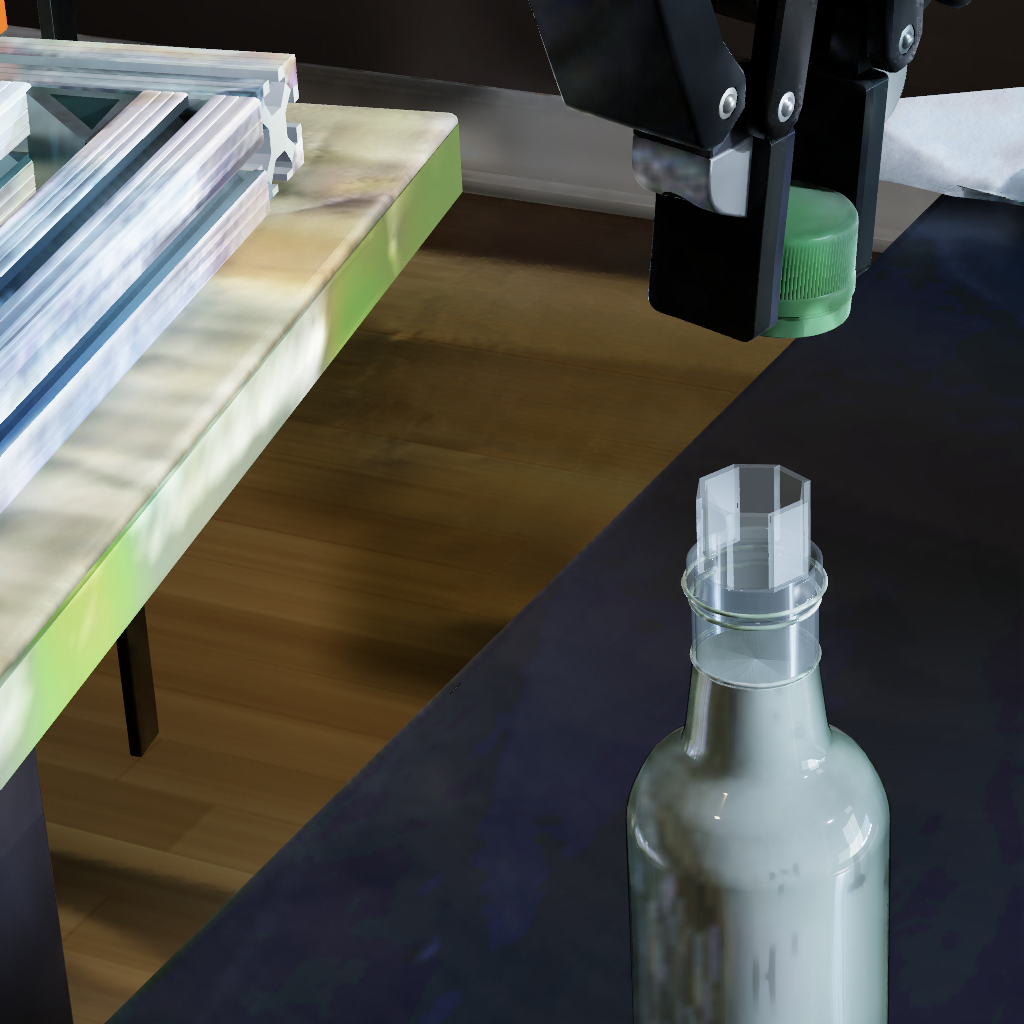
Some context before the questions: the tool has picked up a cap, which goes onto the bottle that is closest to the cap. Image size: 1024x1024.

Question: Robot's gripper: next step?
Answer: Tilt the cap's upper end 4° left, pivoting on its bottom. Shift the cap 4.5 mm left and 10.8 mm closer to the camera. Then slide it straight on.

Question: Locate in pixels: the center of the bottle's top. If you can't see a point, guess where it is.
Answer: x=753, y=490

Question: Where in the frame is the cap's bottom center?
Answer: x=777, y=305

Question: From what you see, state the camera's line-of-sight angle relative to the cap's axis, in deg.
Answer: 63°

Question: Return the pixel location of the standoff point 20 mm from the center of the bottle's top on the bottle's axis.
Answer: x=752, y=386

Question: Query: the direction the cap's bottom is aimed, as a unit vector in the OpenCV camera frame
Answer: [-0.02, 0.86, 0.51]

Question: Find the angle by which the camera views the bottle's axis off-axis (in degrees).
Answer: 62°

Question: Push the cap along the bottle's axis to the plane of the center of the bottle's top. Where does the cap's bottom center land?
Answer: x=778, y=461
